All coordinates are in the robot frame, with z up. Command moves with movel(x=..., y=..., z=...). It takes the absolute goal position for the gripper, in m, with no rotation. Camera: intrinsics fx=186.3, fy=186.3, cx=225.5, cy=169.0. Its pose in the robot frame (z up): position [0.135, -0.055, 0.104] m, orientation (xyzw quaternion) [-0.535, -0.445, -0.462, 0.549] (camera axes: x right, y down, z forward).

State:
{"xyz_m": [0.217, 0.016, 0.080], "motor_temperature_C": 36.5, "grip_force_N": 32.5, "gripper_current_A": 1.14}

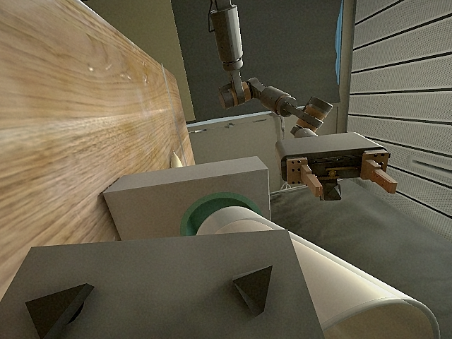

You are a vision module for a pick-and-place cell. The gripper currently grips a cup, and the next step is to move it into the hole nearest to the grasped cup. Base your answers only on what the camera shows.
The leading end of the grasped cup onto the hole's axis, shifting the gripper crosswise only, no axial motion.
movel(x=0.223, y=0.018, z=0.075)
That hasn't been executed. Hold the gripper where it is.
movel(x=0.217, y=0.016, z=0.080)
